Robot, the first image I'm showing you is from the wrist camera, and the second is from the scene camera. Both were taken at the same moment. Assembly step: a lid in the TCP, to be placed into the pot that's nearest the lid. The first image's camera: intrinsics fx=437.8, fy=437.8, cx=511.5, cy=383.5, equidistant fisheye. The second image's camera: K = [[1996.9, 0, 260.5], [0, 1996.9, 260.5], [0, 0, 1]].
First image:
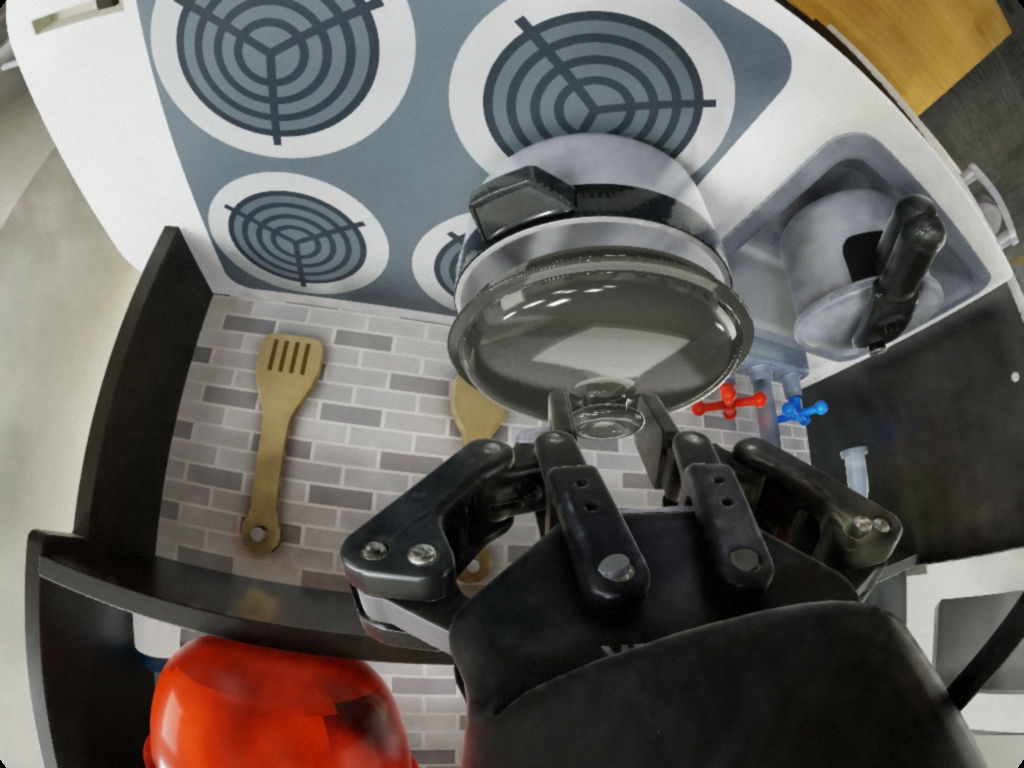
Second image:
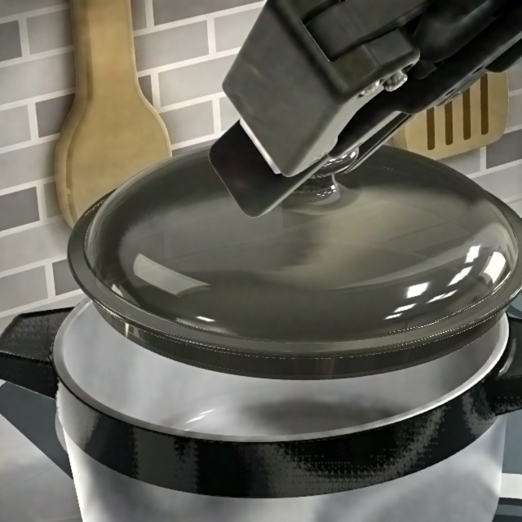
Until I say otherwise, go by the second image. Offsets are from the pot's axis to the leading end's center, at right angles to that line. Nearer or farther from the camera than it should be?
nearer
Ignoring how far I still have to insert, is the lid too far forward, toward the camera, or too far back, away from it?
It's too far forward.
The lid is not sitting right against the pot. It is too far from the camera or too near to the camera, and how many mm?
Too near to the camera, by 5.9 mm.
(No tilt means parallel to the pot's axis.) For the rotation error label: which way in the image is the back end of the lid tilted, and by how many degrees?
Right, 3°
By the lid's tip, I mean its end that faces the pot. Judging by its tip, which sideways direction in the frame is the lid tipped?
Left
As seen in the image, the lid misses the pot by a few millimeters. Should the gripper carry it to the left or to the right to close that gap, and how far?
To the left, 6.3 mm
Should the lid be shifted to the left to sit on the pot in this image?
Yes
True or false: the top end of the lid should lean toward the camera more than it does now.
False
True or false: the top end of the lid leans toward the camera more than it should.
True
